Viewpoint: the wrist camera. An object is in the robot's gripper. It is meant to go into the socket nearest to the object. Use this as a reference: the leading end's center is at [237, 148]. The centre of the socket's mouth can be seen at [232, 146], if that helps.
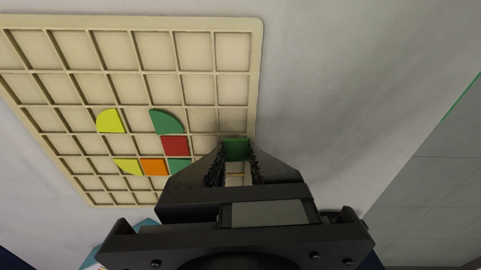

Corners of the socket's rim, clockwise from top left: [219, 135], [246, 135], [245, 156], [220, 156]
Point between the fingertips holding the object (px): [237, 146]
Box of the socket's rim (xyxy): [219, 135, 246, 156]
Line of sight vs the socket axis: 37°
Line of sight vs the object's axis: 37°
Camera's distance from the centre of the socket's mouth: 17.3 cm
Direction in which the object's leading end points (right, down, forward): [-0.02, -0.53, 0.85]
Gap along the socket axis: 10.9 mm
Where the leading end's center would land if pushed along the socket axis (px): [237, 142]
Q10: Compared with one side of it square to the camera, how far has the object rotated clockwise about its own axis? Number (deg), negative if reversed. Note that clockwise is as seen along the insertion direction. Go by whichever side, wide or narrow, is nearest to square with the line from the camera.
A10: -1
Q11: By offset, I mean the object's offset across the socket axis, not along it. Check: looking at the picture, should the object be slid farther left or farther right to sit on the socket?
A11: Farther left
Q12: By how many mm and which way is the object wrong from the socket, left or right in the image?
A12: 4.5 mm right
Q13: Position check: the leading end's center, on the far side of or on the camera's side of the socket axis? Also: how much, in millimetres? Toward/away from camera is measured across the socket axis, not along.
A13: 5.6 mm to the camera's side
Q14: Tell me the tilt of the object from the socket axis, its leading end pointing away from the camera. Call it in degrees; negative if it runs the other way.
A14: 1
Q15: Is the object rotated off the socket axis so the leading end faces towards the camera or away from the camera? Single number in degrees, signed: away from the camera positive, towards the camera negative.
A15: 1
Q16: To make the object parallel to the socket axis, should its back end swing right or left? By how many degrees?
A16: 1° left
